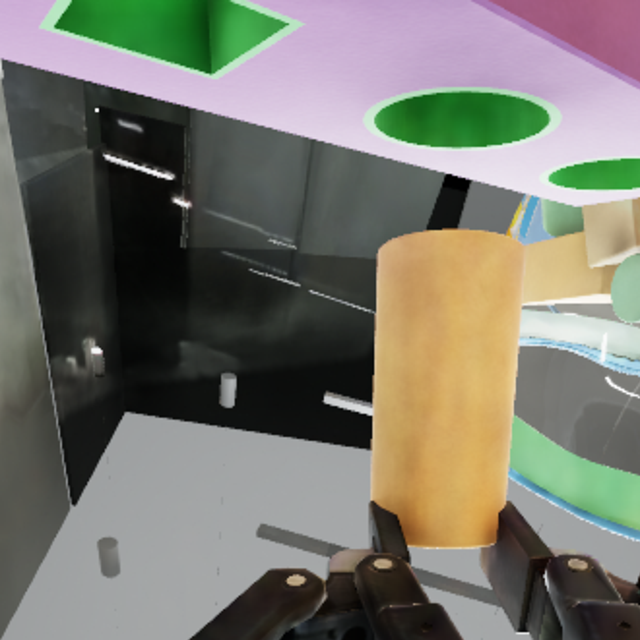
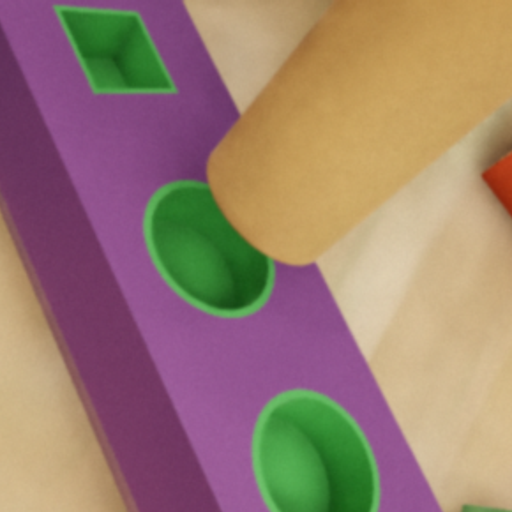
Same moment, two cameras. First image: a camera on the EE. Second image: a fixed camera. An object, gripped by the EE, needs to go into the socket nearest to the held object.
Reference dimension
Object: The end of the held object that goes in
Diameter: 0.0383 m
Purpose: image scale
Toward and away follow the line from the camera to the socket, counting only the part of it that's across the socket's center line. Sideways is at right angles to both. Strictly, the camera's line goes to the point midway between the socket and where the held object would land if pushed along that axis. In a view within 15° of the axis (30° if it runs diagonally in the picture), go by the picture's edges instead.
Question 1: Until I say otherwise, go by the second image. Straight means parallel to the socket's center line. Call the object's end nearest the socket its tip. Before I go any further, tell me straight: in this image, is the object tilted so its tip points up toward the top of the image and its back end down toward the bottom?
No

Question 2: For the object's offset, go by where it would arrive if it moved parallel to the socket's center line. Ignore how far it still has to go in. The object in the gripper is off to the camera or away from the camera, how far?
To the camera, 3.9 mm.

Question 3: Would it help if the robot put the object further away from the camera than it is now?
Yes

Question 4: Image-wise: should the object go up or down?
Up

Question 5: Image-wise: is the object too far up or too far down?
Too far down

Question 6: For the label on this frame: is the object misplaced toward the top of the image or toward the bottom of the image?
Bottom

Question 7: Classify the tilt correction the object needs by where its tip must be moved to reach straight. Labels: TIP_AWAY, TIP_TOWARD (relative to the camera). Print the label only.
TIP_AWAY

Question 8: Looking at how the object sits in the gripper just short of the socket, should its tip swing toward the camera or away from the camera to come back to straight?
Its tip should swing 8° away from the camera.
